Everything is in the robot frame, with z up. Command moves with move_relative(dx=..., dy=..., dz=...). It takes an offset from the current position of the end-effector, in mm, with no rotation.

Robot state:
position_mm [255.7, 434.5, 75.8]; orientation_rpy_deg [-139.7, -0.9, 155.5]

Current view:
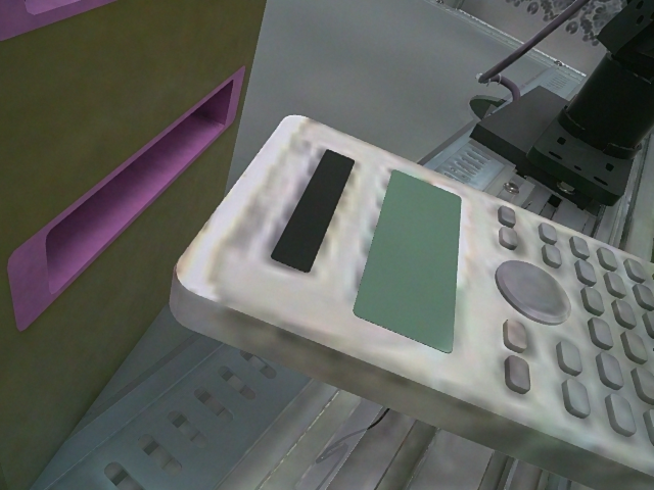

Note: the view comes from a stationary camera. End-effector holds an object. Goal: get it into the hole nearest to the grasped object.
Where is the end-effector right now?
[255.7, 434.5, 75.8]

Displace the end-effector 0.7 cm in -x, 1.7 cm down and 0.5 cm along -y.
move_relative(dx=-7.0, dy=-5.0, dz=-17.0)
